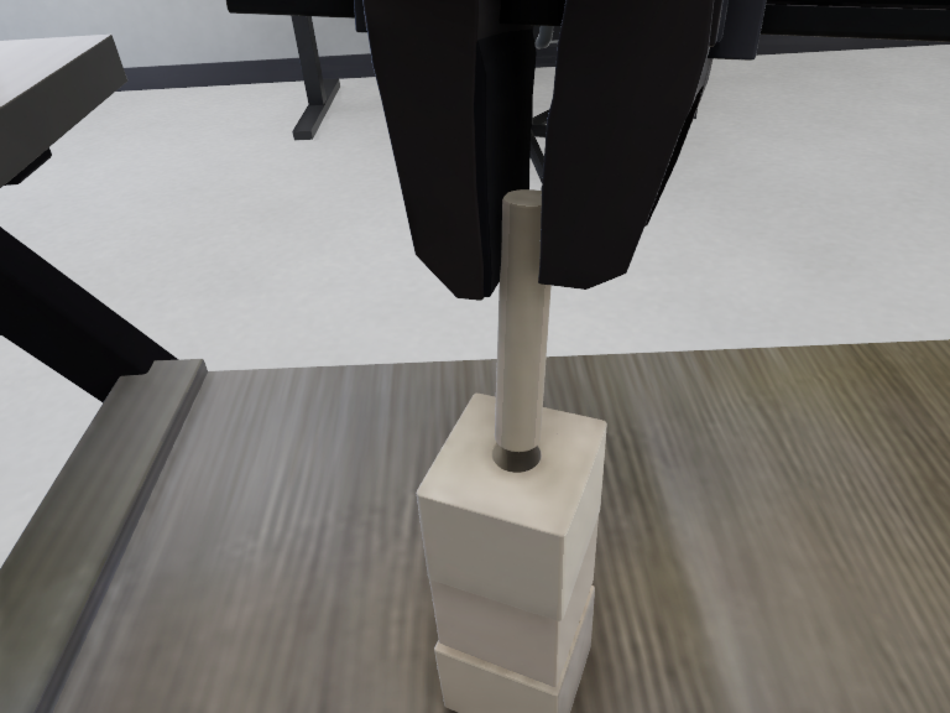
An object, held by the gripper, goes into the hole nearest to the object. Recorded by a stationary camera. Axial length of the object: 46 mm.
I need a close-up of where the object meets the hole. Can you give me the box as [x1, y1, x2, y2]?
[390, 200, 660, 470]
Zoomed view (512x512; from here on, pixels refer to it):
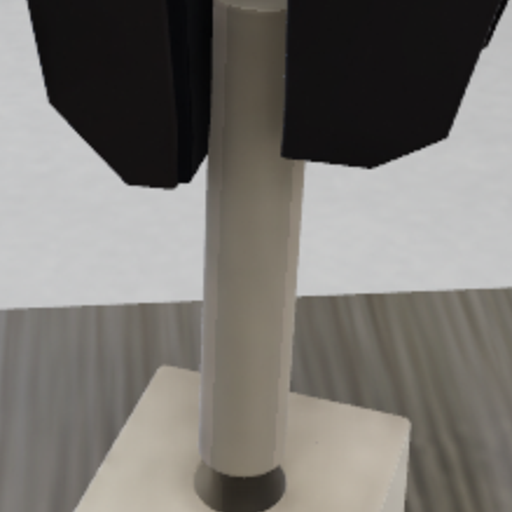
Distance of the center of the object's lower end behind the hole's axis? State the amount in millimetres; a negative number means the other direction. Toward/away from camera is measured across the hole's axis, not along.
-0.4
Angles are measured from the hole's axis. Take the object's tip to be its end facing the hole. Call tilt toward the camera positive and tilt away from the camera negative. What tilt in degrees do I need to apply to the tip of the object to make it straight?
-7.5°
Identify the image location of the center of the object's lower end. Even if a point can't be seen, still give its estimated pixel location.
(241, 452)
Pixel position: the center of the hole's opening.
(239, 480)
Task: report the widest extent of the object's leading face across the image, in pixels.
87 px
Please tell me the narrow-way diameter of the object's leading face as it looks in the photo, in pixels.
52 px
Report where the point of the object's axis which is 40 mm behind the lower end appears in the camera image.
(260, 68)
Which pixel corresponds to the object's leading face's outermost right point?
(284, 453)
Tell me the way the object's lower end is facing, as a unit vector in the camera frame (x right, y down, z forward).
[-0.01, 0.87, 0.50]
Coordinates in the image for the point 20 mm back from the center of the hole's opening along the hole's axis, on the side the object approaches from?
(235, 326)
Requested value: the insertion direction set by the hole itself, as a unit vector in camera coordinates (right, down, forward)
[0.06, 0.79, 0.61]
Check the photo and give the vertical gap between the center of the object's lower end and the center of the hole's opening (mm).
4.2 mm
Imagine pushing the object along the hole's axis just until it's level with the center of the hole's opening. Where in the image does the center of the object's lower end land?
(242, 482)
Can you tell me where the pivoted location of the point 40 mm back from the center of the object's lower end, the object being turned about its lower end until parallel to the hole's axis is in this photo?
(231, 95)
